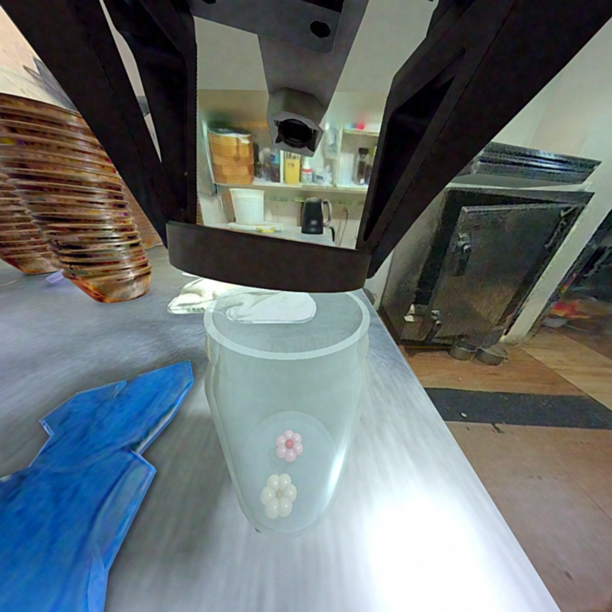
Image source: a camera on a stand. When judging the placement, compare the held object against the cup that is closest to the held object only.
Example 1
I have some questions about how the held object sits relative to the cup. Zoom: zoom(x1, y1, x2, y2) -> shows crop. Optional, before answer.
zoom(140, 160, 450, 470)
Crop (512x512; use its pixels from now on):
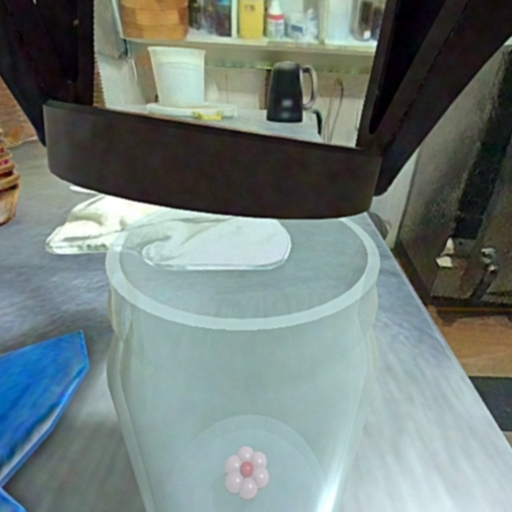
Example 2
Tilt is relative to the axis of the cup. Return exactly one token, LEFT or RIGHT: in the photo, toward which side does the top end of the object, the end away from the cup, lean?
RIGHT
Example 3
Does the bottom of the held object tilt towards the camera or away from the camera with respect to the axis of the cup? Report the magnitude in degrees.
towards, 8°
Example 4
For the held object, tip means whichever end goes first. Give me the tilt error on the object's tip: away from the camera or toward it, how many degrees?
Toward the camera, 8°
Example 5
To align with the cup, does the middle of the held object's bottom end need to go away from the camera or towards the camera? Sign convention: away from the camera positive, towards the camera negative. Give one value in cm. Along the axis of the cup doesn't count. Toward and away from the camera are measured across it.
-1.2
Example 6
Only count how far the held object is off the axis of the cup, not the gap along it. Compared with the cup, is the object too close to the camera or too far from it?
Too far
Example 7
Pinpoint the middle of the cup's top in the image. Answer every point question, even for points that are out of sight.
(247, 238)
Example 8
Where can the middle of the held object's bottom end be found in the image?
(224, 176)
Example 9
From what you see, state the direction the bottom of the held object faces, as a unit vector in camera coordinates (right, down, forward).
[-0.15, 0.93, 0.32]
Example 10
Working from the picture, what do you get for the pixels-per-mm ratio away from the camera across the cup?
2.0
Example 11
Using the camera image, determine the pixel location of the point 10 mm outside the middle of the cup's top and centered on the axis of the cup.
(247, 198)
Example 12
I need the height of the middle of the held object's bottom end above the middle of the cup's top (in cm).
1.1 cm
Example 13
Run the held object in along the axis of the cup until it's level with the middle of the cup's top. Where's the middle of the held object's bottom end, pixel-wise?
(225, 218)
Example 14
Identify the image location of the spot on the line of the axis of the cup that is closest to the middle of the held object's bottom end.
(247, 192)
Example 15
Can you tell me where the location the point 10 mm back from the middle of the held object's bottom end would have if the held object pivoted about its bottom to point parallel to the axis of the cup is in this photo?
(223, 134)
